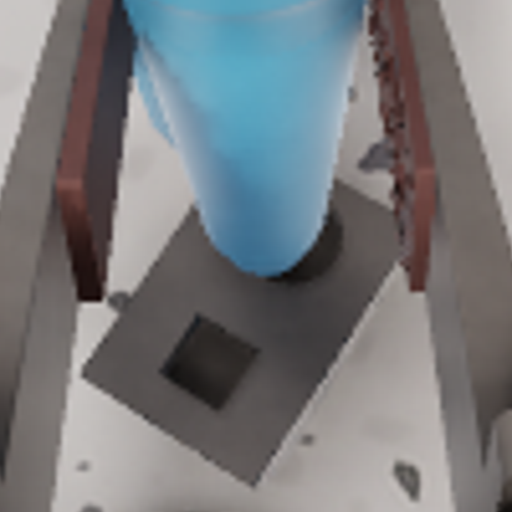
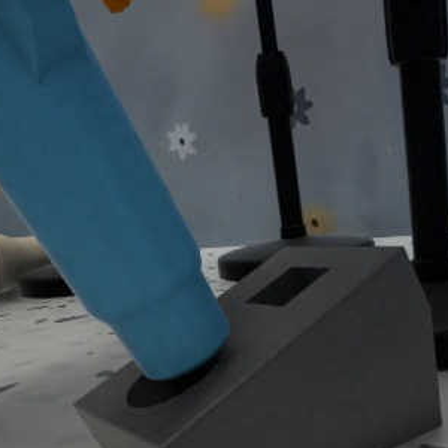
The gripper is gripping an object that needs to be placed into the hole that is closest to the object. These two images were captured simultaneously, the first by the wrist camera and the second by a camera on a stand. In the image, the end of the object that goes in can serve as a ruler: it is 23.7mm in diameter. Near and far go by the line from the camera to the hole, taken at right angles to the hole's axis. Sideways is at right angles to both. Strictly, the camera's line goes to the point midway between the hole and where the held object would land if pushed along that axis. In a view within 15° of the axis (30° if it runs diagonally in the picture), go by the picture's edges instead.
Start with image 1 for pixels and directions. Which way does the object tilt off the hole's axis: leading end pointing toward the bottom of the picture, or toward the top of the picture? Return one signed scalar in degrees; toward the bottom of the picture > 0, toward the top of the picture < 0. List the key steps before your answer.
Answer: Leading end at (265, 232)
50 mm back along its center line: (260, 173)
If it were straight, that would be at (256, 176)
The difference has a component of 2.7 px toward the top of the picture
At about 4.45 px/mm, that's 2.7 / 4.45 = 0.6 mm
Its back end leans asin(0.6 / 50) = 1° that way, so its leading end points toward the bottom of the picture
=> +1
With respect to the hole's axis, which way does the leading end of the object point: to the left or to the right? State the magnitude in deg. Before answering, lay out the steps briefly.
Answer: Leading end at (265, 232)
50 mm back along its center line: (260, 173)
If it were straight, that would be at (256, 176)
The difference has a component of 4.3 px to the right
At about 4.65 px/mm, that's 4.3 / 4.65 = 0.9 mm
Its back end leans asin(0.9 / 50) = 1° that way, so its leading end points to the left
=> left, 1°
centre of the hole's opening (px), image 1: (292, 234)
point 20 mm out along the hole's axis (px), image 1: (290, 214)
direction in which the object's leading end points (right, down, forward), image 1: [0.07, 0.40, 0.92]
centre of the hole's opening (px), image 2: (174, 373)
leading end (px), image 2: (190, 353)
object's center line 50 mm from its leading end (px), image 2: (75, 168)
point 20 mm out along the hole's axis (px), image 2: (133, 304)
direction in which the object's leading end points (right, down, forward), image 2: [0.44, 0.84, 0.34]
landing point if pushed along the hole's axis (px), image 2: (197, 366)
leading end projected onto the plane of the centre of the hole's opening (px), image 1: (265, 236)
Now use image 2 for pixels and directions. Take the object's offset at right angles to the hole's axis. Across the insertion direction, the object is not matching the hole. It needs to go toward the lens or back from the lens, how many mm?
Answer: Back from the lens, 3.9 mm.
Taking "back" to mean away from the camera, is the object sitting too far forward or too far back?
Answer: too far forward
